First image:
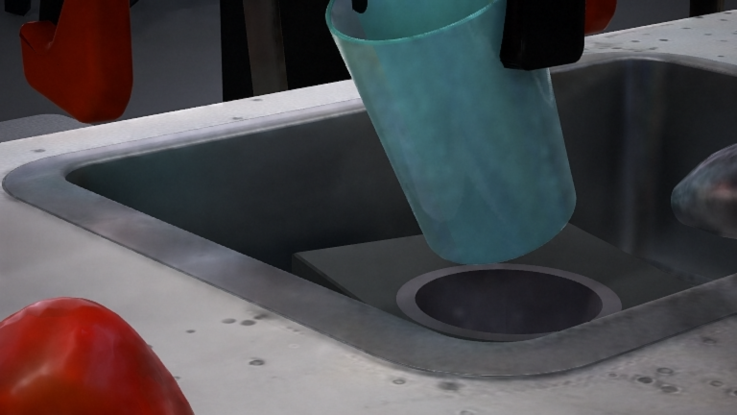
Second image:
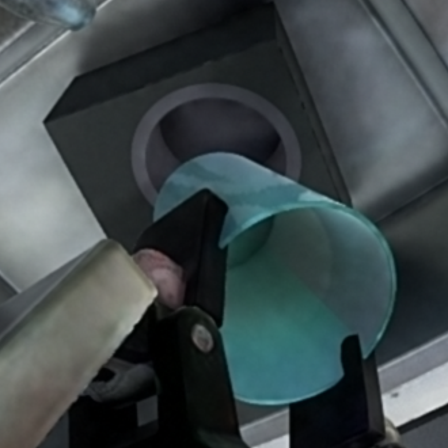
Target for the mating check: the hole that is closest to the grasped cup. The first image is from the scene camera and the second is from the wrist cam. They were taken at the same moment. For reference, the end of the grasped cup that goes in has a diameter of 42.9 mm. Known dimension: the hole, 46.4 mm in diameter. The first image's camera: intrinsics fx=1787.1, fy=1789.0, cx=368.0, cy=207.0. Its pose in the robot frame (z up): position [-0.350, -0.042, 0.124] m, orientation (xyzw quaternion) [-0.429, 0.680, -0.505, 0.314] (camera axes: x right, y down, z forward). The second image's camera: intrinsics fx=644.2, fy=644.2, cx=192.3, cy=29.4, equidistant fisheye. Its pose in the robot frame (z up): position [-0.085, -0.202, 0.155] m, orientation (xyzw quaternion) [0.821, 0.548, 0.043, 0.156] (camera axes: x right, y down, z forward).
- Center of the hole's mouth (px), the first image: (508, 300)
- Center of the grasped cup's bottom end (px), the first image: (501, 218)
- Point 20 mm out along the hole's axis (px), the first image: (510, 221)
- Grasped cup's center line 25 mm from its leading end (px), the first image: (472, 134)
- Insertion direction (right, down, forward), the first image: [-0.01, 0.96, 0.29]
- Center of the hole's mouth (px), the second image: (215, 163)
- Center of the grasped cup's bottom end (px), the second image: (215, 213)
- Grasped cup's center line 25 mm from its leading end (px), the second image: (241, 242)
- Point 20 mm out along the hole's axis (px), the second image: (210, 196)
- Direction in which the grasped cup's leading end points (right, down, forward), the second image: [-0.24, -0.04, 0.97]
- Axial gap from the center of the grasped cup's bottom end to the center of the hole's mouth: 18.8 mm
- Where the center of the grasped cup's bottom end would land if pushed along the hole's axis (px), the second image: (219, 181)
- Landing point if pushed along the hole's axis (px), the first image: (499, 290)
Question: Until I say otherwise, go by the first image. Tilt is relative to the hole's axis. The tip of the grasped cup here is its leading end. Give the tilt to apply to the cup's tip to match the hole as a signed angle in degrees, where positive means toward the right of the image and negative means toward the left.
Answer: -17°
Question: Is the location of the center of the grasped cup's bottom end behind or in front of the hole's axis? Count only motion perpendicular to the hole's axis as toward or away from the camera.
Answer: Behind
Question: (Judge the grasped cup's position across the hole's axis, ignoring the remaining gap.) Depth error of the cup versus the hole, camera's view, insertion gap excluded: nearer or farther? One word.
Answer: farther
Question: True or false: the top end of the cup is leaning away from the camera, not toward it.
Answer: False
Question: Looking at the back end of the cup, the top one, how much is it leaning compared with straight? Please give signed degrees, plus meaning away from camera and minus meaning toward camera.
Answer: -18°
